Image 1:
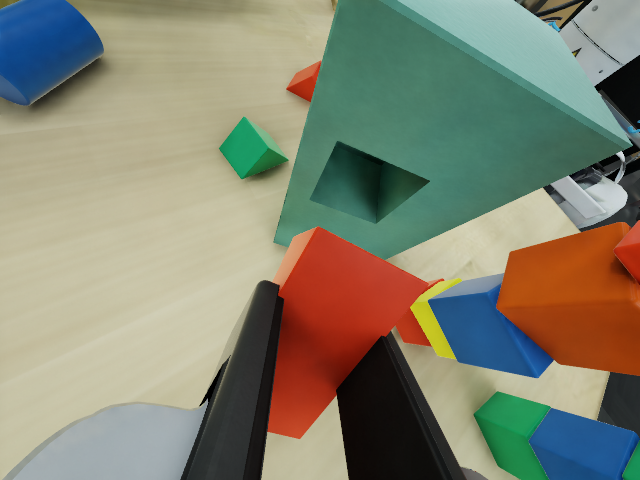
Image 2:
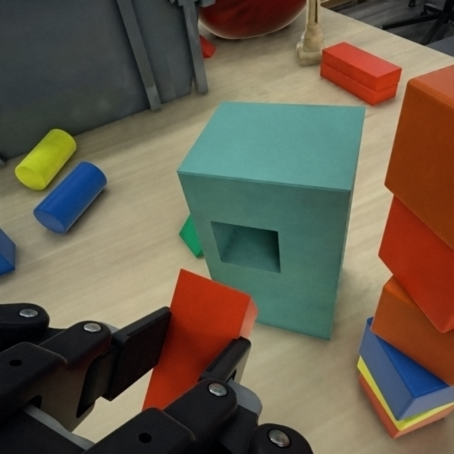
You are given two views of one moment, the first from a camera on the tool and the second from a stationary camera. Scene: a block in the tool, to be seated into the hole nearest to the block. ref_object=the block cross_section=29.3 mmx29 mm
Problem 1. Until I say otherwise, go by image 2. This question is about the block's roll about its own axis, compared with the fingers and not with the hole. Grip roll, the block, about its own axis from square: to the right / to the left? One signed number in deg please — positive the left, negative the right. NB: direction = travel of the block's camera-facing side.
1
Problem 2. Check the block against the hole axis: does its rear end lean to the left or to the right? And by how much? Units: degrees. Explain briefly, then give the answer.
Leading end at (222, 290)
30 mm back along its center line: (190, 362)
If it were straight, that would be at (193, 360)
The difference has a component of 2.6 px to the left
At about 2.7 px/mm, that's 2.6 / 2.7 = 1.0 mm
Its rear end leans asin(1.0 / 30) = 2° that way, so its leading end points to the right
Answer: left, 2 degrees
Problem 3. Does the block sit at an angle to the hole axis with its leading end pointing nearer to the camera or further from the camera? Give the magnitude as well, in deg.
nearer, 19 degrees
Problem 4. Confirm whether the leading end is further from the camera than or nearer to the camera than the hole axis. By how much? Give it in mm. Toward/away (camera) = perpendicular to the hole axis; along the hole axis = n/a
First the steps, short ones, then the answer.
Image 2: leading end at (222, 290), hole at (246, 248)
Image 1: leading end at (349, 255), hole at (361, 191)
Let g be the gap along the axis, d the offset away from image 2's camera, and s the offset to the right in image 2
s ≈ -3.1 mm
In image 2 it looks 19.9 mm out along the axis: 0.82 g + 0.57 d + 0.01 s = 19.9
In image 1 it looks -0.7 mm across the axis (right is positive): -0.67 d + 0.74 s = -0.7
Solving: g = 26.0 mm, d = -2.4 mm
Answer: nearer, 2.4 mm
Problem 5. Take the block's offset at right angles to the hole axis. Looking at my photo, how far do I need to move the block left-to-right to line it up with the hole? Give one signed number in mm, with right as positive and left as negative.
+3.1 mm
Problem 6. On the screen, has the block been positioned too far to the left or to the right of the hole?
It has been positioned too far to the left.
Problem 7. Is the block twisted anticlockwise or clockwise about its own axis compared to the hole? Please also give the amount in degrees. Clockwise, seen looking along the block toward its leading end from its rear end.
clockwise, 5 degrees
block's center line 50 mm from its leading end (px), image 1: (269, 446)
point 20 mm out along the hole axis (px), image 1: (353, 242)
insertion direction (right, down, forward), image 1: [0.20, -0.88, 0.42]
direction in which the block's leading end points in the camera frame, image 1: [0.40, -0.90, 0.17]
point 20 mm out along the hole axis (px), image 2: (232, 284)
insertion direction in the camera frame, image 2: [0.33, -0.73, 0.60]
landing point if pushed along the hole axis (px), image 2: (241, 242)
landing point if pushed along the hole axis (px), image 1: (360, 183)
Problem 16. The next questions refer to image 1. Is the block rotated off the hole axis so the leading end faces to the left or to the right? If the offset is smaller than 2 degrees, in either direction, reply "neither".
right
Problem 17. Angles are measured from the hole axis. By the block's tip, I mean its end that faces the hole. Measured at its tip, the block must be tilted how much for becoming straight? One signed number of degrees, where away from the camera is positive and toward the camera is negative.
+13°
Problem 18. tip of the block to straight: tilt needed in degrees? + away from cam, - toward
+13°
